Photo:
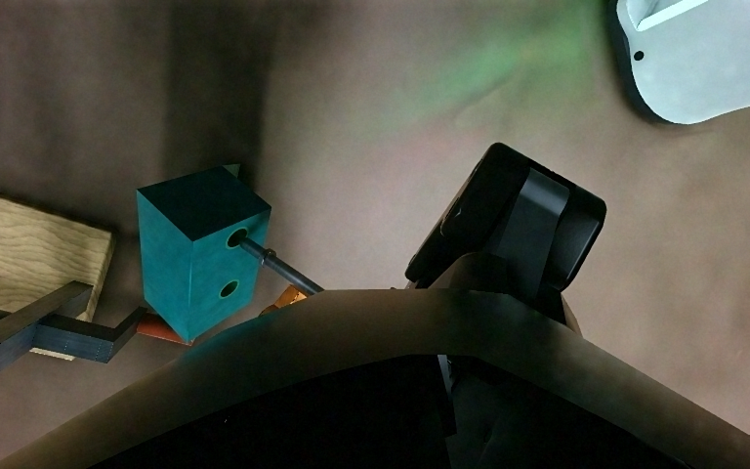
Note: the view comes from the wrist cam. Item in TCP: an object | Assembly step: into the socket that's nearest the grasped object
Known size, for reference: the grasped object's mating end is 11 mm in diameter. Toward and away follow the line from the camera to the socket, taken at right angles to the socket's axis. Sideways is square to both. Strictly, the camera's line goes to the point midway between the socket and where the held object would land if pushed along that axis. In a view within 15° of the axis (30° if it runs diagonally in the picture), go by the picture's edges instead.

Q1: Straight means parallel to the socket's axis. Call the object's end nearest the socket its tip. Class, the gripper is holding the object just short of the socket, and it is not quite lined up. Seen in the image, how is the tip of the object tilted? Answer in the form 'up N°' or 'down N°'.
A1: down 6°
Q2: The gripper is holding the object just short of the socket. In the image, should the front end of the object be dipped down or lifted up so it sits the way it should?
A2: up
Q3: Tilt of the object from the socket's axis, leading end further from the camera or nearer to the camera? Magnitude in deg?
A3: further, 6°
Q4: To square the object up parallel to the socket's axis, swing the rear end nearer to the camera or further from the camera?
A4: further
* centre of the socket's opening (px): (237, 238)
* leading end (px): (242, 240)
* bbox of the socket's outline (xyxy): [227, 228, 246, 247]
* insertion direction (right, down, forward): [-0.76, -0.59, 0.26]
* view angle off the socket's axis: 60°
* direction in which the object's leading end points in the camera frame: [-0.82, -0.48, 0.33]
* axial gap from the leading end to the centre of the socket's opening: 1.4 mm
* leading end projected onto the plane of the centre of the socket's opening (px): (240, 239)
